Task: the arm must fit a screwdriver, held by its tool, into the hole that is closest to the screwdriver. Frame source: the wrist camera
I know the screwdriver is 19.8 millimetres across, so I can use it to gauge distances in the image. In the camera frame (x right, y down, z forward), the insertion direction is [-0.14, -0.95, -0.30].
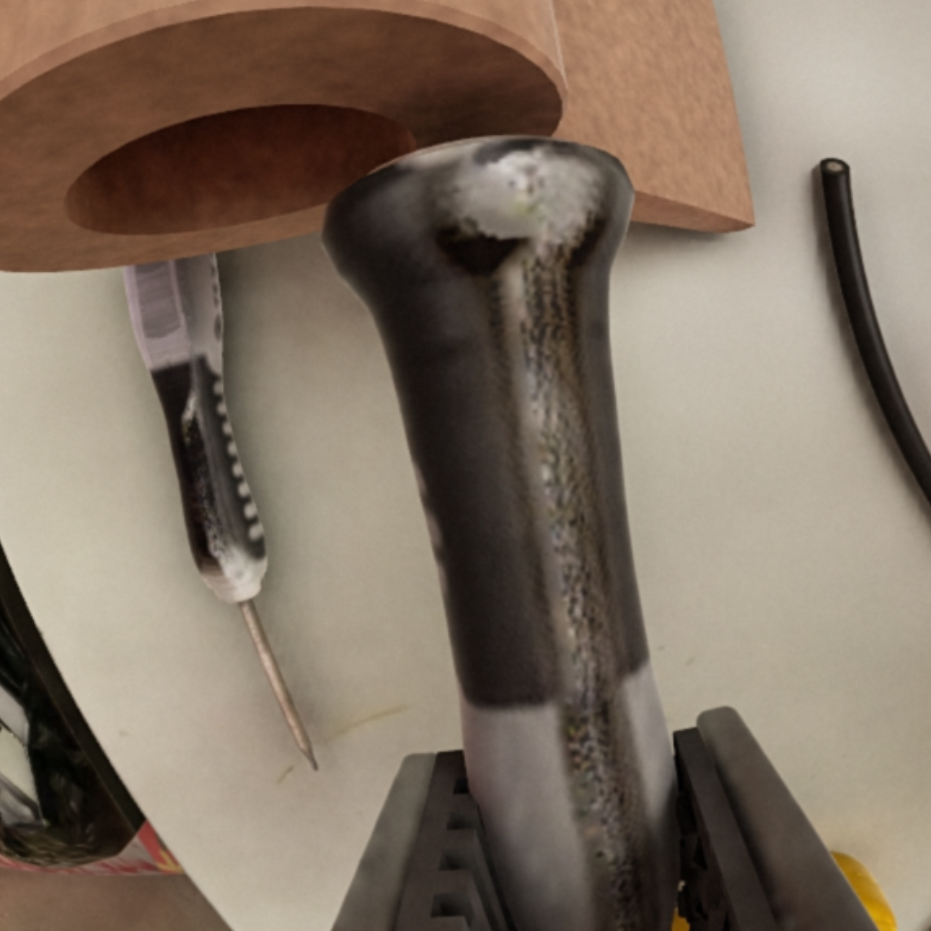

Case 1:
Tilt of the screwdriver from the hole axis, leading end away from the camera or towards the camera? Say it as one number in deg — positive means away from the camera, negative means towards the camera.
3.7

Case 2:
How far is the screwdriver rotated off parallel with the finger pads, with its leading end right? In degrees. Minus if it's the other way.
0.7
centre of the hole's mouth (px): (240,180)
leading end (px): (471,180)
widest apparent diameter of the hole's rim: 356 px
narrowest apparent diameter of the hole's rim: 113 px
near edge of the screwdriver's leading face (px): (498,119)
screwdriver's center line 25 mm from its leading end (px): (535,558)
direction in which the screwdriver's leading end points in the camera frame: [-0.16, -0.96, -0.24]
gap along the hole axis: 3.6 mm
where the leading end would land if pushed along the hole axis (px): (464,130)
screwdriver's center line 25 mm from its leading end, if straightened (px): (526,552)
